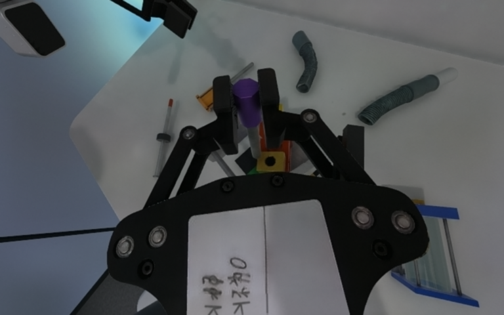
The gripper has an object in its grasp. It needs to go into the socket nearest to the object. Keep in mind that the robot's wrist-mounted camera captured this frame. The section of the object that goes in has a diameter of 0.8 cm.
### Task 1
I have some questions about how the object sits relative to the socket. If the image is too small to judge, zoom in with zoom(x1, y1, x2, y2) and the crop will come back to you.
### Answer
zoom(200, 80, 300, 180)
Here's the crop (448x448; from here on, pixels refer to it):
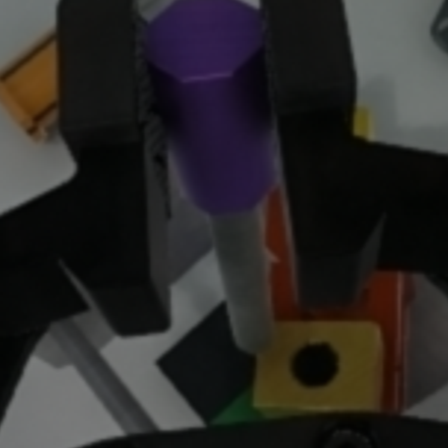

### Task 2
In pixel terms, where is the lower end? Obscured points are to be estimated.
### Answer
[256, 343]

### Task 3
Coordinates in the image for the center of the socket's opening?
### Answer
[314, 364]

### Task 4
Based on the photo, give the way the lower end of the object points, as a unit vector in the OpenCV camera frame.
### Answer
[0.10, 0.43, 0.89]

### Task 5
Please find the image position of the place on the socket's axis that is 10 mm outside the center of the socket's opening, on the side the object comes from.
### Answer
[305, 349]

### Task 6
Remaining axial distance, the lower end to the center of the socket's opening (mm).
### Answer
4 mm

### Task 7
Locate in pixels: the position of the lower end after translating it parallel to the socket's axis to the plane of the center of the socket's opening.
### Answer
[260, 349]

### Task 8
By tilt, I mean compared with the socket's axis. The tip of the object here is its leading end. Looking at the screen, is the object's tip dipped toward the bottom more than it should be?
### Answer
Yes

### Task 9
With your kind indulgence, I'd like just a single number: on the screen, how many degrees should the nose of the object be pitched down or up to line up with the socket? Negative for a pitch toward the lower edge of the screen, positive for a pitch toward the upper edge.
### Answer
+7.5°

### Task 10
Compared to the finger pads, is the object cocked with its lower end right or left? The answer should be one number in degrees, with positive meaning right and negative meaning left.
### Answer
0.0

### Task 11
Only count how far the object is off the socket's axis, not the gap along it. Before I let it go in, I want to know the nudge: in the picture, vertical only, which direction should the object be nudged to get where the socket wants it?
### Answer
Down

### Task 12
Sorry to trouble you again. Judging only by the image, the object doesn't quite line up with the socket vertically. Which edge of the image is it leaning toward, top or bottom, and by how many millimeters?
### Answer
Top, 4 mm

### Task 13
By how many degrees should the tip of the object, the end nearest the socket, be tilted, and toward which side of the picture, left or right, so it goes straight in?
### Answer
9.6° to the right

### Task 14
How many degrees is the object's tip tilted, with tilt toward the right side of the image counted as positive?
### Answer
-9.6°
